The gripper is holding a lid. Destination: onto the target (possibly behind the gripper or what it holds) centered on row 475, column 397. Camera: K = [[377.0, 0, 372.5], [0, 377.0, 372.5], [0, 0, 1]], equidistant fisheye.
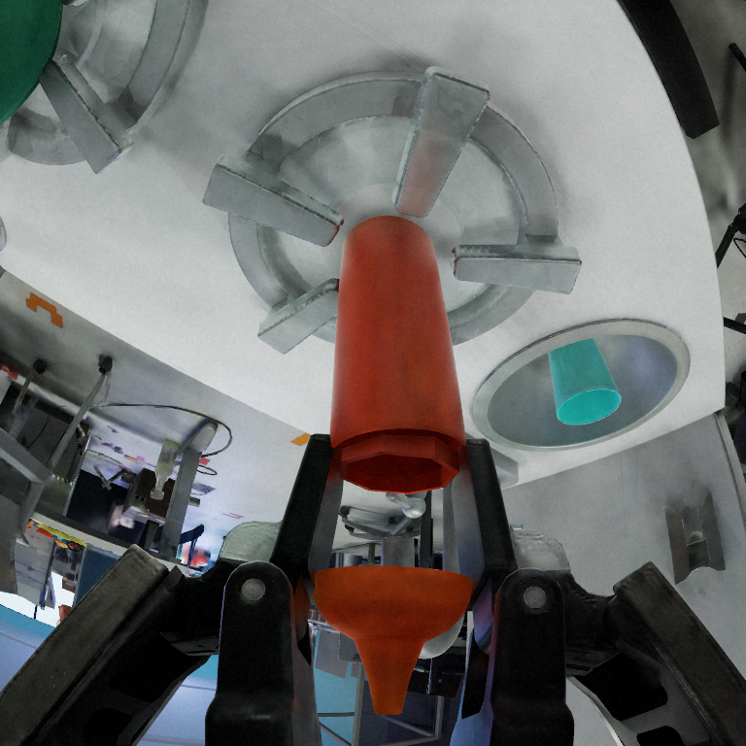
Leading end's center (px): [392, 585]
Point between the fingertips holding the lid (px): [398, 461]
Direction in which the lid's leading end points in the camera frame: [0.09, -0.70, 0.71]
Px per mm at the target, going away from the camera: 1.4
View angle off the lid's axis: 76.6°
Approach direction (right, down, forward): [0.07, -0.81, 0.58]
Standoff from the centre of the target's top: 26 mm
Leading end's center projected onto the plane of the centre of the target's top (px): [397, 475]
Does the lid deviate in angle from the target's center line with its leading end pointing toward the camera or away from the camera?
Away
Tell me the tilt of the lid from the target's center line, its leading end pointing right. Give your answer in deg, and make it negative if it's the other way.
0.9
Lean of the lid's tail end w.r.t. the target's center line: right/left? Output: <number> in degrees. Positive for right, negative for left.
-0.9
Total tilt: 9.7°
